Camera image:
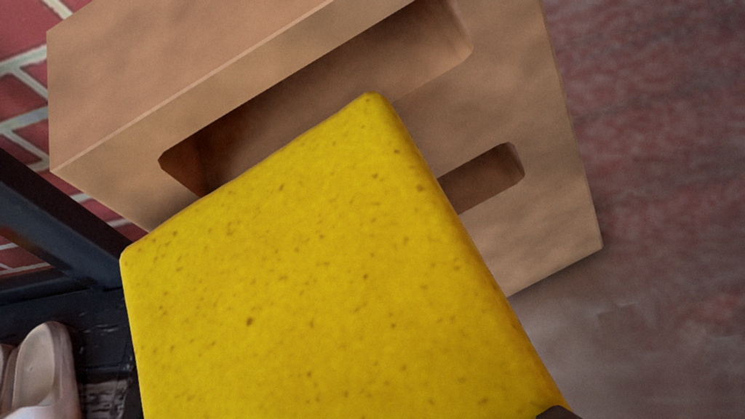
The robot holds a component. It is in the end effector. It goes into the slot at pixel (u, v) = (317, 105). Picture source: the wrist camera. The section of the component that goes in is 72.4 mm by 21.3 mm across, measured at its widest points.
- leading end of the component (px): (262, 188)
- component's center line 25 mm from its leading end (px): (293, 271)
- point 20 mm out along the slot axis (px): (342, 169)
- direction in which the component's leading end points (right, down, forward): [-0.36, -0.73, 0.58]
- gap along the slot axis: 5 mm
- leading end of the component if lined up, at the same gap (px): (323, 120)
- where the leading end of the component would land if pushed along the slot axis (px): (258, 173)
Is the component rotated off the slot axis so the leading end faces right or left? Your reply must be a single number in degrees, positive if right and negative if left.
-3
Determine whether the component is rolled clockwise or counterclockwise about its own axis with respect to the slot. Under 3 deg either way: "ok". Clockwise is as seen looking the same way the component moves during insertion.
ok
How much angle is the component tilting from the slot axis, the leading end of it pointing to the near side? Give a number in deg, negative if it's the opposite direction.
0
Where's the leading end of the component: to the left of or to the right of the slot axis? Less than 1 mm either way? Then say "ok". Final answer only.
left
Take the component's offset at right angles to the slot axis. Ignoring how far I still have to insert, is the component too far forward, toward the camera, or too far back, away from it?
It's too far back.
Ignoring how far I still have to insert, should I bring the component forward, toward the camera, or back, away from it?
I should bring it forward.
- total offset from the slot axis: 24 mm
